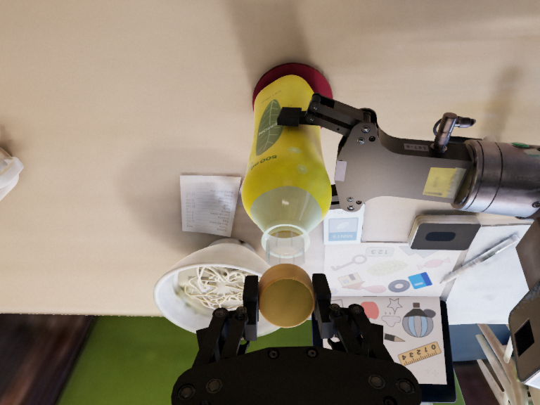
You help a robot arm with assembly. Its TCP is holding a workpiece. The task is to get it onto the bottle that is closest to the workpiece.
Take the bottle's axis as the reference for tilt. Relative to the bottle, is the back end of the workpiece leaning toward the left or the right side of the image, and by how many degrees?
Toward the right side, 3.4 degrees

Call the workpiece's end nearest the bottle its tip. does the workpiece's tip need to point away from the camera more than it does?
no

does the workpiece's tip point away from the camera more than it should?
yes

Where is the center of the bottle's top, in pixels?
(285, 258)

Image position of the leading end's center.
(285, 288)

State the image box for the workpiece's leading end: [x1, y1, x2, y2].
[258, 263, 312, 313]

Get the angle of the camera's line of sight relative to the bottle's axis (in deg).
51.1 degrees

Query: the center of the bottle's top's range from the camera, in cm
20.6 cm

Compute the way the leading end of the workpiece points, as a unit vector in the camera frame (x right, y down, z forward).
[-0.01, -0.21, 0.98]

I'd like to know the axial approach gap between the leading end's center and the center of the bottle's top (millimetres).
21.4 mm

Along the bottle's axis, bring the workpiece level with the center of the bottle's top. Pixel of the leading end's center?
(285, 259)
